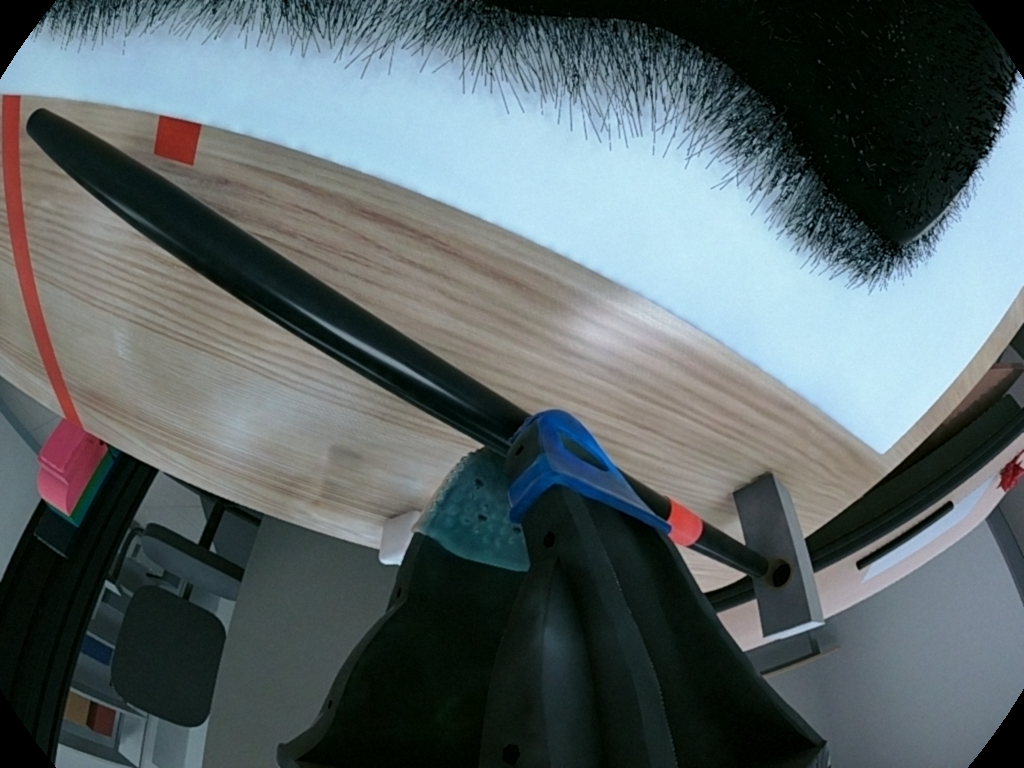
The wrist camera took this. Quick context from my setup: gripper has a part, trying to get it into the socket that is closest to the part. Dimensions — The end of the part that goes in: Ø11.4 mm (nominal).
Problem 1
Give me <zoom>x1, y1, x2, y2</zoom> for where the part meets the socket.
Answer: <zoom>710, 520, 810, 620</zoom>
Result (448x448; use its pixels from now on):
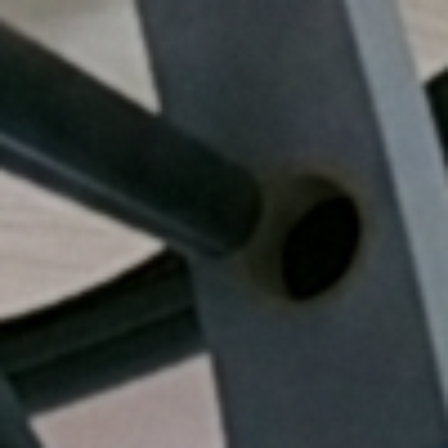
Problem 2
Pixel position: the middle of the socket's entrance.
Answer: (301, 237)
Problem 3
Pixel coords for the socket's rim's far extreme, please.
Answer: (249, 212)
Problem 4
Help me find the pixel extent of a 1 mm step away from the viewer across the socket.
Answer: 8.0
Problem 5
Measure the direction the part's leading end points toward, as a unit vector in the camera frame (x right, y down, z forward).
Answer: [0.75, 0.49, 0.44]
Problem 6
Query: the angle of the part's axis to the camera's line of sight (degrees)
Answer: 21
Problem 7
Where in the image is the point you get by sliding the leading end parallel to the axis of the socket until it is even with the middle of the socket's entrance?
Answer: (231, 217)
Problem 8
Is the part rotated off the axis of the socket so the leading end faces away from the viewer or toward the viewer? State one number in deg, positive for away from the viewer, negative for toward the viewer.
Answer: 0
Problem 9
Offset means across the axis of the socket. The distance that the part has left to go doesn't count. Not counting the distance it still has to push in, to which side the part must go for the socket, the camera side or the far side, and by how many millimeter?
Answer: To the camera side, 9.1 mm.
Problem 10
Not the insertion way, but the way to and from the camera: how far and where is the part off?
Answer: 9.1 mm too far from the camera
